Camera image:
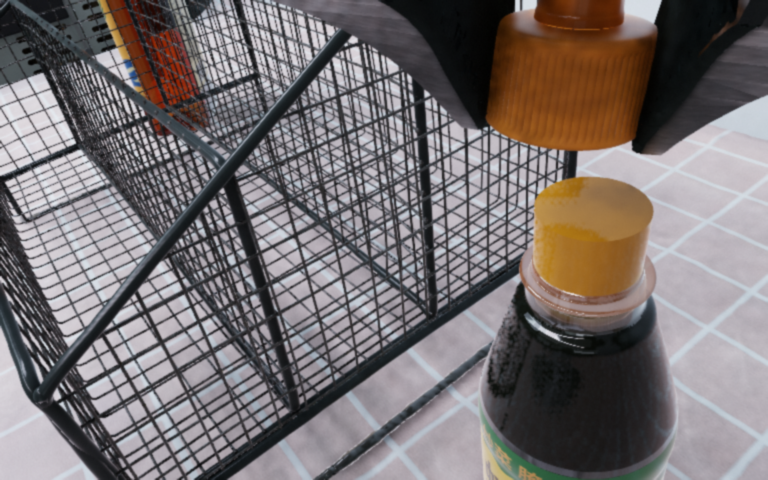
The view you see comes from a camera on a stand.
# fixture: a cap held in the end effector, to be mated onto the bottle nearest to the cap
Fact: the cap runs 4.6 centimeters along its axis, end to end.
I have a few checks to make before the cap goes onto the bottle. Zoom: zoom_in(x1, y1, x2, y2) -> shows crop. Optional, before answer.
zoom_in(378, 0, 768, 390)
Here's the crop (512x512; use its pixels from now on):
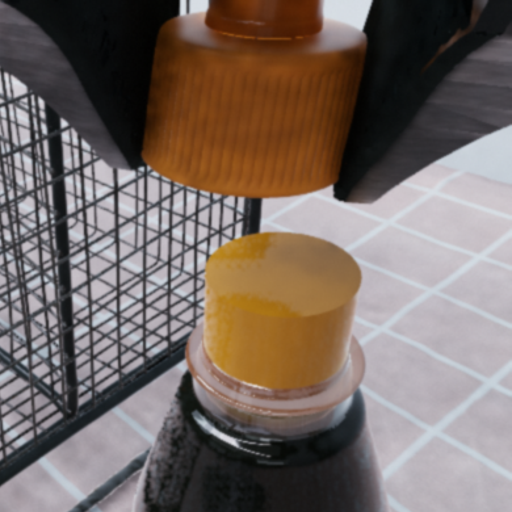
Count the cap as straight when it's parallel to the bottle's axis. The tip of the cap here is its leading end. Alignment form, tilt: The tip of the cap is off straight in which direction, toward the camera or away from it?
The tip is off straight by 6.5° toward the camera.
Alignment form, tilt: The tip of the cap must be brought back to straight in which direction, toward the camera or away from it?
The tip must be brought back 6.5° away from the camera.
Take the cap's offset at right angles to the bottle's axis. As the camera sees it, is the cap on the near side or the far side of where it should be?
the far side
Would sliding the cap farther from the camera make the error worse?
Yes
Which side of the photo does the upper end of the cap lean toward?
The right.
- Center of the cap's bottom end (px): (240, 158)
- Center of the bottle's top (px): (280, 271)
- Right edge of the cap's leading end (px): (345, 168)
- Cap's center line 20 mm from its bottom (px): (261, 28)
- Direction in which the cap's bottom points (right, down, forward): [0.01, 0.84, 0.54]
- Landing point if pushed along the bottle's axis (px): (234, 263)
